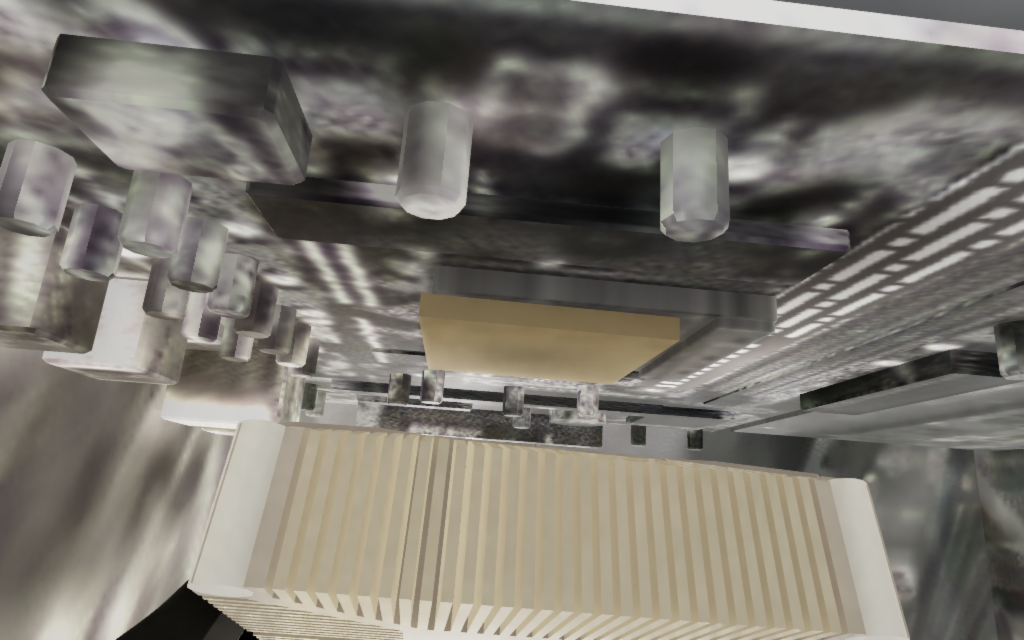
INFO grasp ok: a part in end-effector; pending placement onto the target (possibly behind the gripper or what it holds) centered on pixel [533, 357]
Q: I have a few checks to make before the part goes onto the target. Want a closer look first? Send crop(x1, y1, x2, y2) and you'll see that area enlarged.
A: crop(310, 190, 760, 640)
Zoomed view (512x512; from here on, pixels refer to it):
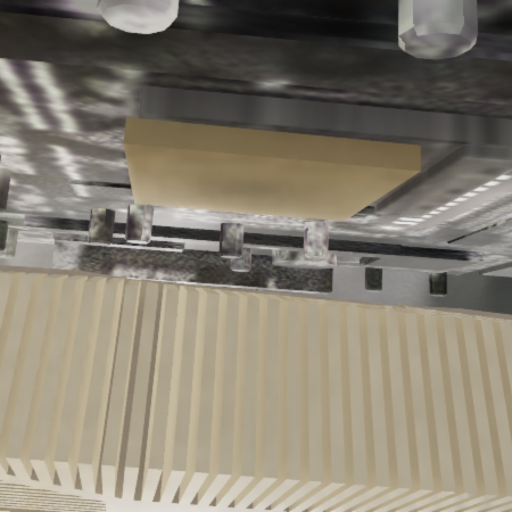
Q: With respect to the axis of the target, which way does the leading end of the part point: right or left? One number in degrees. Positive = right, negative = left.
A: -1
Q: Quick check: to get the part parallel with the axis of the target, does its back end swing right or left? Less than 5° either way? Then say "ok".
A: ok
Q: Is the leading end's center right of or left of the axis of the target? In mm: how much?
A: left, 0.1 mm
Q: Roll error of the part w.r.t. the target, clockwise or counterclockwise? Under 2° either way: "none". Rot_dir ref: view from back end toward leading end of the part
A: none
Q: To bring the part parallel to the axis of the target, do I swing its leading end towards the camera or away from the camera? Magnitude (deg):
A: towards, 18°
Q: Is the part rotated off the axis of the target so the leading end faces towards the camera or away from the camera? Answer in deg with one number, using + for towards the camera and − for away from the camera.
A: -18
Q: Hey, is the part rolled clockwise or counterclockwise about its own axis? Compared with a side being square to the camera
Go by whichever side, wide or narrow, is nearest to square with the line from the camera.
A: clockwise
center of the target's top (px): [254, 190]
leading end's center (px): [245, 330]
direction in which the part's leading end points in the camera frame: [0.05, -0.83, 0.56]
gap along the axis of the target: 21.5 mm
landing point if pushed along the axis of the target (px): [253, 189]
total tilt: 18°
